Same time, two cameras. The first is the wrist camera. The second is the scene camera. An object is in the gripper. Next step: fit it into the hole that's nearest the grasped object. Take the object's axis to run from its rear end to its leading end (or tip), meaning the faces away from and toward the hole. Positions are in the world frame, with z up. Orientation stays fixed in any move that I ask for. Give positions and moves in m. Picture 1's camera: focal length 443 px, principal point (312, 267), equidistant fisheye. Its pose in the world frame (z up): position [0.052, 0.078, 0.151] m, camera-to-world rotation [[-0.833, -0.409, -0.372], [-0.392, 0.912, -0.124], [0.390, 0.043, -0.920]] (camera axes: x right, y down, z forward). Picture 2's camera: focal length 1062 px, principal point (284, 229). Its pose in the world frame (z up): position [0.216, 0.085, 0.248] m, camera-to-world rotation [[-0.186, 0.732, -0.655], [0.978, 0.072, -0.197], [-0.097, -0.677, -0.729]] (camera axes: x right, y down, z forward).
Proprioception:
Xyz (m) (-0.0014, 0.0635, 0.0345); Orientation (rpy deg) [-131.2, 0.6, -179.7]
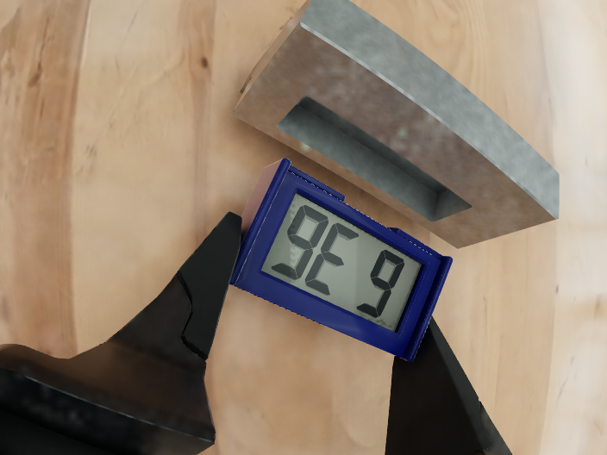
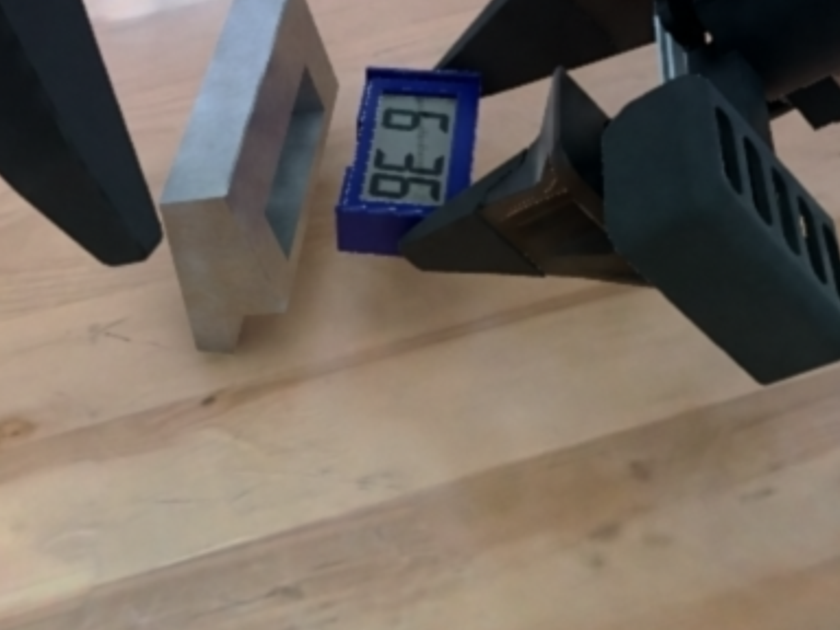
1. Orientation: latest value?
[-131.2, 0.6, -179.7]
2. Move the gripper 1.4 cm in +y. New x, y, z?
(-0.0014, 0.0775, 0.0345)
